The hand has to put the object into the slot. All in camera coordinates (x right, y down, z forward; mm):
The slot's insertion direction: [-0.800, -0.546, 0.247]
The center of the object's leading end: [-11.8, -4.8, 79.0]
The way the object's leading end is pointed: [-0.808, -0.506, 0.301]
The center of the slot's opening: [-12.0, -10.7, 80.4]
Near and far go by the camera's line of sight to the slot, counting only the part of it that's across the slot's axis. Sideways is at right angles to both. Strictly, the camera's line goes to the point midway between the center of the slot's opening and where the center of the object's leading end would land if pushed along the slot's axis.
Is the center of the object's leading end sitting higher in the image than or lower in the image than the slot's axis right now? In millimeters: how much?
lower, 5 mm
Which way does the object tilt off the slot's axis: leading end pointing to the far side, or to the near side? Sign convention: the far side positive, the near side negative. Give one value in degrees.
3
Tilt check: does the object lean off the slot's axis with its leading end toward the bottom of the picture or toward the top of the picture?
down
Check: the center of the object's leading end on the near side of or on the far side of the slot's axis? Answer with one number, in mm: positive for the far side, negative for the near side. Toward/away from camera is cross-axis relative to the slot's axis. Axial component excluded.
-1
